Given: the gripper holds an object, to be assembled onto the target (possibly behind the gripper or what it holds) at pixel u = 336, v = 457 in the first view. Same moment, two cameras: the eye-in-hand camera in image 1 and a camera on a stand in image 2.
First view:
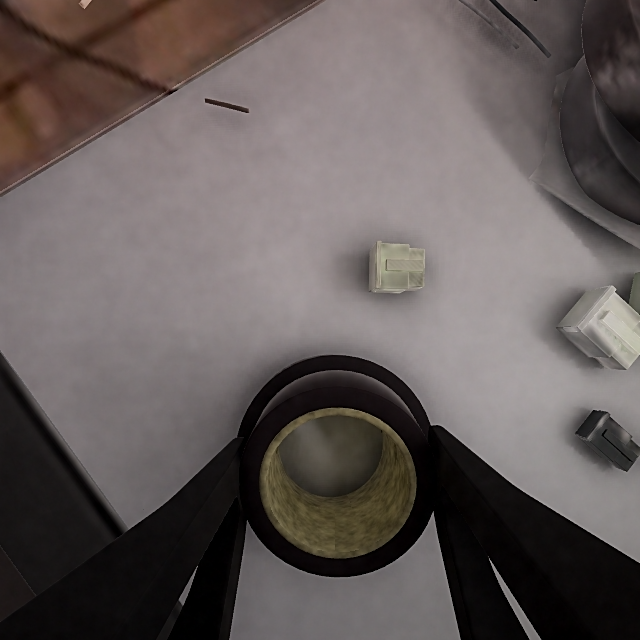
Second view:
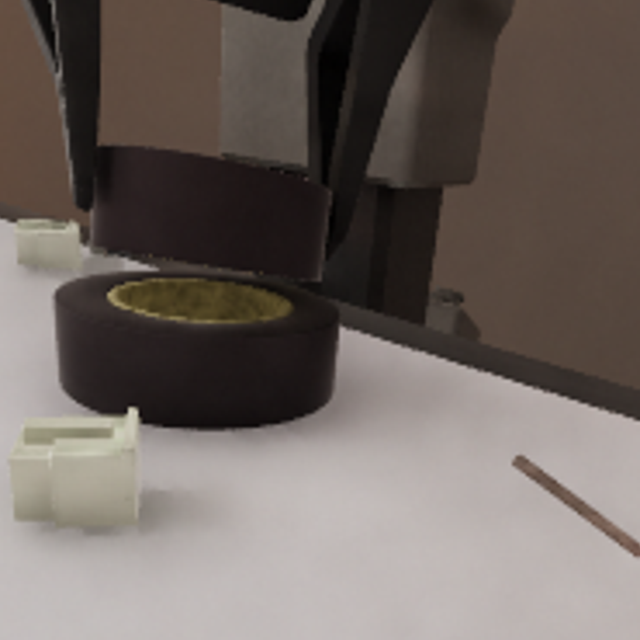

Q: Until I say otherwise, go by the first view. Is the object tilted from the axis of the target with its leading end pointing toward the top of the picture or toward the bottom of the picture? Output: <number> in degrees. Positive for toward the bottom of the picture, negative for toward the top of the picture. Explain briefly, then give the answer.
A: Leading end at (336, 452)
10 mm back along its center line: (336, 468)
If it were straight, that would be at (340, 461)
The difference has a component of 6.6 px toward the bottom of the picture
At about 3.92 px/mm, that's 6.6 / 3.92 = 1.7 mm
Its tail end leans asin(1.7 / 10) = 10° that way, so its leading end points toward the top of the picture
Final answer: -10
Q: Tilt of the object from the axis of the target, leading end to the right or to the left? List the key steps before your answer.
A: Leading end at (336, 452)
10 mm back along its center line: (336, 468)
If it were straight, that would be at (340, 461)
The difference has a component of 3.4 px to the left
At about 3.82 px/mm, that's 3.4 / 3.82 = 0.9 mm
Its tail end leans asin(0.9 / 10) = 5° that way, so its leading end points to the right
Final answer: right
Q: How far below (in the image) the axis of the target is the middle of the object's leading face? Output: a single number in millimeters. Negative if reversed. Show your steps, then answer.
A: Leading end at (336, 452), target at (336, 457)
Gap along the axis ≈ 7.8 mm
Pushed straight on, it lands at (333, 446)
Its miss has a component of 10.7 px toward the top of the picture
Scale that way ≈ 3.38 px/mm
Offset = 10.7 / 3.38 = 3.2 mm
Final answer: -3.2
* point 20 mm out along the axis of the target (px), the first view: (345, 476)
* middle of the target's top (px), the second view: (203, 298)
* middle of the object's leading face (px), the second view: (209, 265)
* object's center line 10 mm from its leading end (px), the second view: (214, 216)
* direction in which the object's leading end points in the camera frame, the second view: [-0.15, 0.96, 0.23]
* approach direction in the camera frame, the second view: [-0.12, 0.90, 0.41]
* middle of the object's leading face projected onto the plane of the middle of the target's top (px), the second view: (209, 301)
